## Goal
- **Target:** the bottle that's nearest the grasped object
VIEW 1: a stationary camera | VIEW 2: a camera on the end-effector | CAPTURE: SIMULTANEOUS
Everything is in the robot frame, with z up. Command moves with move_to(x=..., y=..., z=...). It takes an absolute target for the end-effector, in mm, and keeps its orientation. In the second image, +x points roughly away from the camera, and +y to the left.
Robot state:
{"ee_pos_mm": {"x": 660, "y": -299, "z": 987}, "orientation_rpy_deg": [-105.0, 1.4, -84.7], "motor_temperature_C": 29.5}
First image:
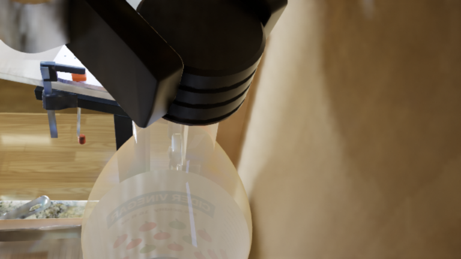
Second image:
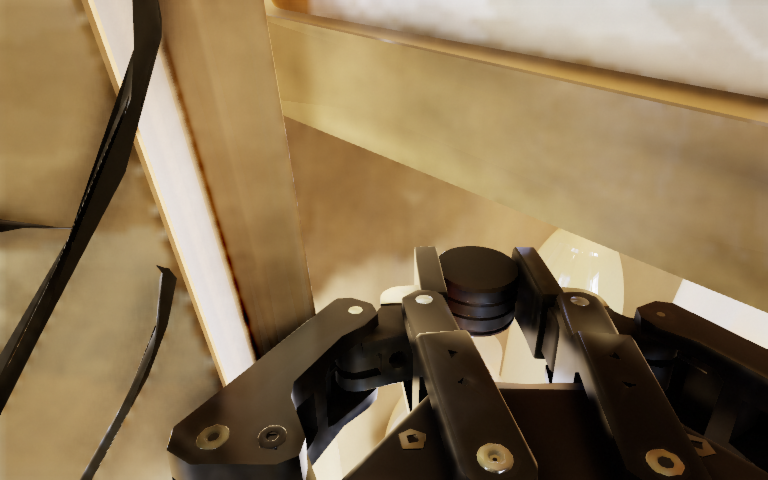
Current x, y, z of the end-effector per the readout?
{"x": 660, "y": -299, "z": 987}
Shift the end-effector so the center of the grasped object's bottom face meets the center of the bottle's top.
move_to(x=655, y=-299, z=972)
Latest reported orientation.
[-105.0, 1.4, -84.7]
